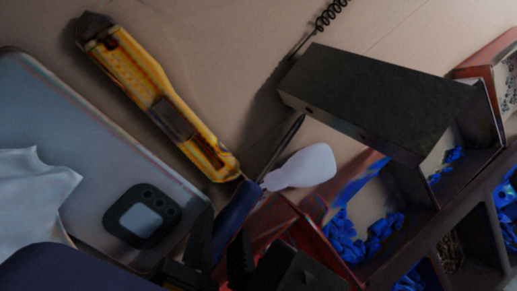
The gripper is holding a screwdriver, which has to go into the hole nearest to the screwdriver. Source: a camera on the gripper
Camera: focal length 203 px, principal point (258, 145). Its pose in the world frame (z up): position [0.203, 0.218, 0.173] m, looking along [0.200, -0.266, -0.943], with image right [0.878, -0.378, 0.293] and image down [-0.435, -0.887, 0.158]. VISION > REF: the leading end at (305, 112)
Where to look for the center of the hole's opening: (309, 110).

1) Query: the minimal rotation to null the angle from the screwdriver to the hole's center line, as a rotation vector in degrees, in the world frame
[4, -7, 1]

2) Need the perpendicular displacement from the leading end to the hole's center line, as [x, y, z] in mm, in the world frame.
[-0.1, 0.2, 3.3]

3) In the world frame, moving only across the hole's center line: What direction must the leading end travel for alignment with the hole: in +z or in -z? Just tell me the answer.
+z

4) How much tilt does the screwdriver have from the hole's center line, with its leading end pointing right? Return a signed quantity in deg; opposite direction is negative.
-2.7

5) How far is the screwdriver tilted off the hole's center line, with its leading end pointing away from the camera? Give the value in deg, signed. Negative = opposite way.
+7.4

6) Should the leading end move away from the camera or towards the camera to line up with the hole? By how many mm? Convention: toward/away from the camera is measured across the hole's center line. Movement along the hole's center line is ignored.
Unclear from this view: probably between 7.0 mm towards and 3.0 mm away. I'd look again from closer, or from another side.
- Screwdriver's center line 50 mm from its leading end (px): (269, 163)
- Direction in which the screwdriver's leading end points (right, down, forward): [0.58, -0.79, 0.19]
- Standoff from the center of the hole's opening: 2.3 mm
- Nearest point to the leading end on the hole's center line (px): (307, 112)
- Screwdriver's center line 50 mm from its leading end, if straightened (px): (266, 162)
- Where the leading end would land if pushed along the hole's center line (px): (307, 110)
